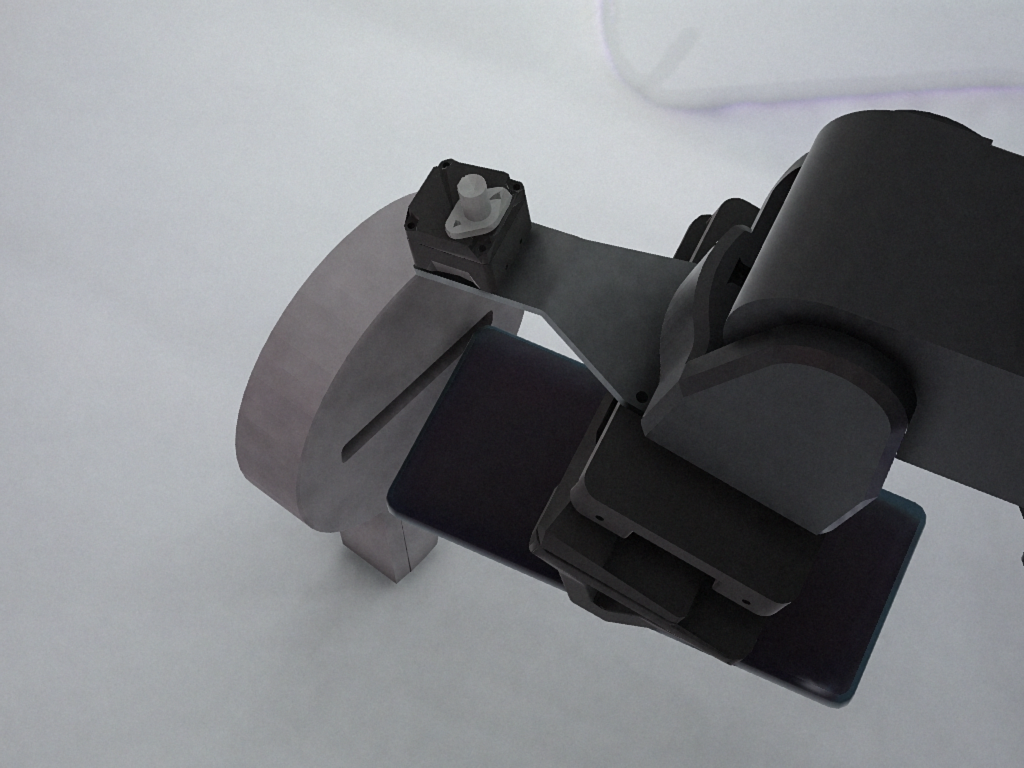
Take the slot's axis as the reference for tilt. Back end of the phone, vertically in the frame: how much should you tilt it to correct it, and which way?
12°, down
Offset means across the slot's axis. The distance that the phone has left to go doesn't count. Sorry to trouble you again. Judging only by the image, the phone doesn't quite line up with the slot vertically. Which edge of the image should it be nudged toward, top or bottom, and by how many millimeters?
Top, 5.1 mm
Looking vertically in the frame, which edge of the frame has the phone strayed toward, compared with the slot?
The bottom edge
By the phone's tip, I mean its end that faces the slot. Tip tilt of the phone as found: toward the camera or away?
As found, the tip is tilted 10° toward the camera.
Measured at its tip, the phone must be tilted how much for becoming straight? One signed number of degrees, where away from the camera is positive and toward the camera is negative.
+10°
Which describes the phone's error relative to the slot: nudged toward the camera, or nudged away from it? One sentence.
It's nudged toward the camera.
